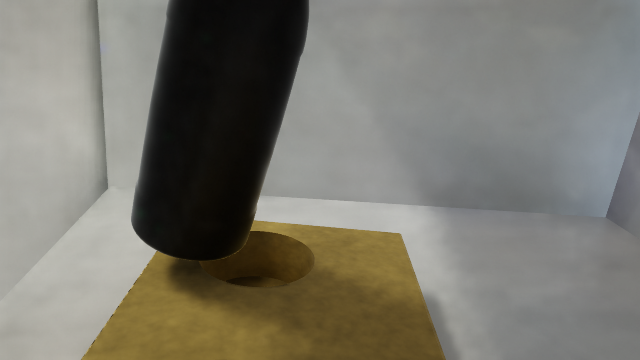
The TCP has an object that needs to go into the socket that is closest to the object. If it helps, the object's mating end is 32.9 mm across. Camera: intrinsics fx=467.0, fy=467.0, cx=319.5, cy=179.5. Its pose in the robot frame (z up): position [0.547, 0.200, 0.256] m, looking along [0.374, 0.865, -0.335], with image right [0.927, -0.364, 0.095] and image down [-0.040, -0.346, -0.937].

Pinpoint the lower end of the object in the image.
(190, 230)

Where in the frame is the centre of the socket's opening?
(257, 256)

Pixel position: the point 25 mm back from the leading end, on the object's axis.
(208, 151)

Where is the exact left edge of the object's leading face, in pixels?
(131, 220)

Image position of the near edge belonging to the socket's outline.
(260, 288)

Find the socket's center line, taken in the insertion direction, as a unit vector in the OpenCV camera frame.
[-0.10, 0.94, 0.33]

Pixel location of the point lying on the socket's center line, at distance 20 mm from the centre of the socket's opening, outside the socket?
(261, 195)

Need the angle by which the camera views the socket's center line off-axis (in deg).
61

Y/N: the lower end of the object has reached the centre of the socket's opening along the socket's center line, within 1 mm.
No

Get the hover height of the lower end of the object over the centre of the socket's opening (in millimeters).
10

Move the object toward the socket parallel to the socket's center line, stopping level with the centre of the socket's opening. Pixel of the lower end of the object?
(190, 261)

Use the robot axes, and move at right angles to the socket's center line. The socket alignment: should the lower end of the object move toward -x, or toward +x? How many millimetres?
20 mm +x

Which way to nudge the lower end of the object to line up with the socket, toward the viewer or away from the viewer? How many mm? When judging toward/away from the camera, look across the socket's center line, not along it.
3 mm away

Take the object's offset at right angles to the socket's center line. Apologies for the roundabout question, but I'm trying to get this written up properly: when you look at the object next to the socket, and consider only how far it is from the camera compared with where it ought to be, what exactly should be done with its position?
Move it farther from the camera

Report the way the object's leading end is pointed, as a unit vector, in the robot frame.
[-0.17, 0.14, -0.98]

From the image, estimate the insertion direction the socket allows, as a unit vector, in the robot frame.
[0.00, 0.00, -1.00]

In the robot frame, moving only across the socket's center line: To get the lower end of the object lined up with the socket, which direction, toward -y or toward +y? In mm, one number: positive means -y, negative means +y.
1

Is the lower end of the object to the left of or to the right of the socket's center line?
Left

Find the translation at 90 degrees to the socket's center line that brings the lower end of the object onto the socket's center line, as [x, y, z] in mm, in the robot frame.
[19.9, -0.8, 0.0]

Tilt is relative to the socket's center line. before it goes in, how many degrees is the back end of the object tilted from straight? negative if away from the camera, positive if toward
+6°

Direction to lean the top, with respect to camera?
Away from the camera.
